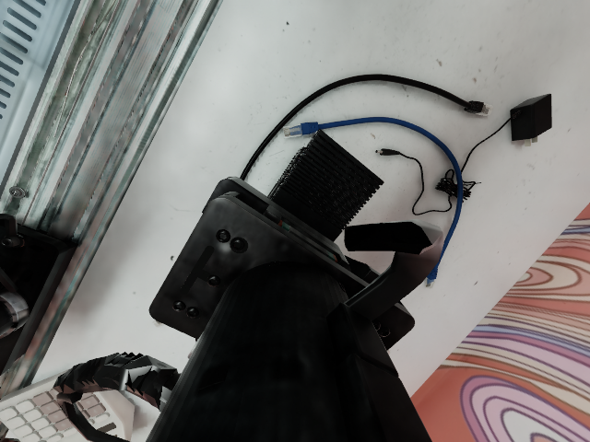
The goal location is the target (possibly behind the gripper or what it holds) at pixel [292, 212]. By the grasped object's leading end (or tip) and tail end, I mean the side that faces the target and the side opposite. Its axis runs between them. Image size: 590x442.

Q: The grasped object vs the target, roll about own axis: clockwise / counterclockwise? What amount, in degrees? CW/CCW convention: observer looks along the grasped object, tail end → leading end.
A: 0°
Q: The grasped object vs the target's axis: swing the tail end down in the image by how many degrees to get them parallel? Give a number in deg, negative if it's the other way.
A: -2
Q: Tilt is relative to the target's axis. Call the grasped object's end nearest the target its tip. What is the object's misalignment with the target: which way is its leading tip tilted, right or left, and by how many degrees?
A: Right, 10 degrees
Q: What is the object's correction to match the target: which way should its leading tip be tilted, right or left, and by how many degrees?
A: Left, 10 degrees
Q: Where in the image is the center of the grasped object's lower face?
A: (298, 218)
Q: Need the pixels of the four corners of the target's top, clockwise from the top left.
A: (303, 145), (345, 180), (282, 267), (237, 244)
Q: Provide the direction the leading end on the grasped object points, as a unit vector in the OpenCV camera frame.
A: [-0.02, -0.31, 0.95]
